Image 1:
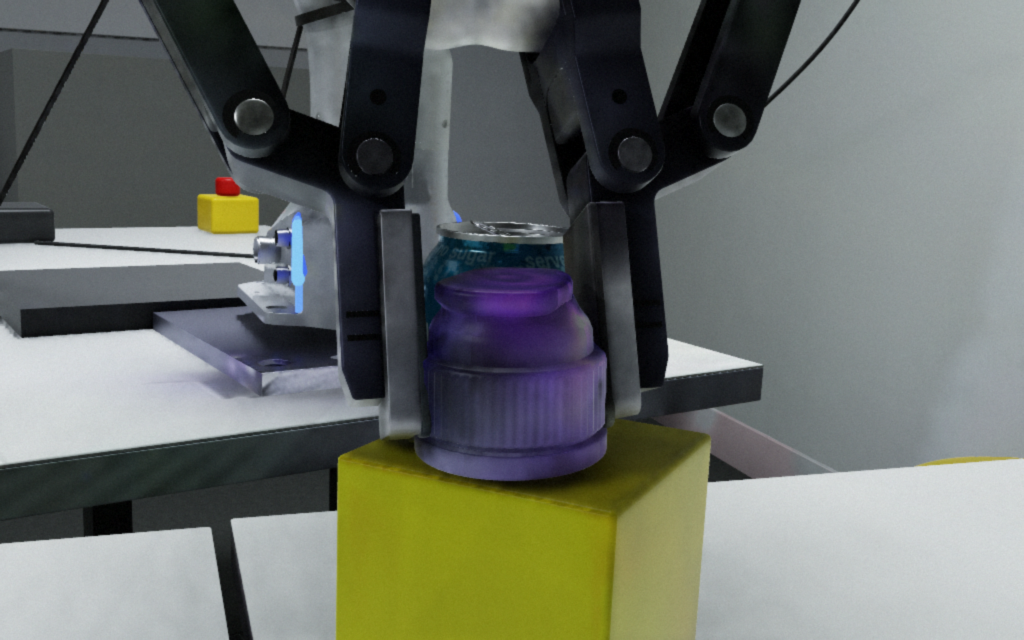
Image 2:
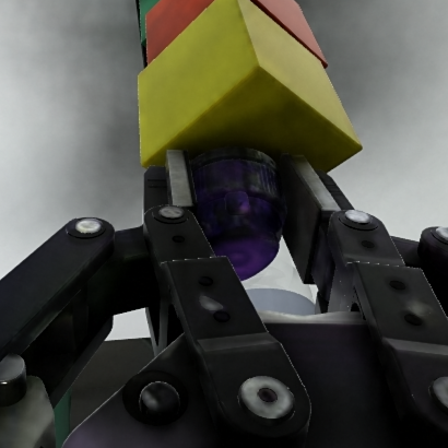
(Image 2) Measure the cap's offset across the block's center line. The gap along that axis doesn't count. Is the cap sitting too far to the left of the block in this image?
Yes
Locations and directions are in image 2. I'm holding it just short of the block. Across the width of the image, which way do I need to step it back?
To the right.
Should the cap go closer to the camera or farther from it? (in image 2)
Closer
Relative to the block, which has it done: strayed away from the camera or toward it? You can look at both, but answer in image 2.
away
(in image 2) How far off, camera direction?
5.9 mm too far from the camera.
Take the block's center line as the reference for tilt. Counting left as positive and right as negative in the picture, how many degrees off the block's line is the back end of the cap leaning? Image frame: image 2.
3.2°
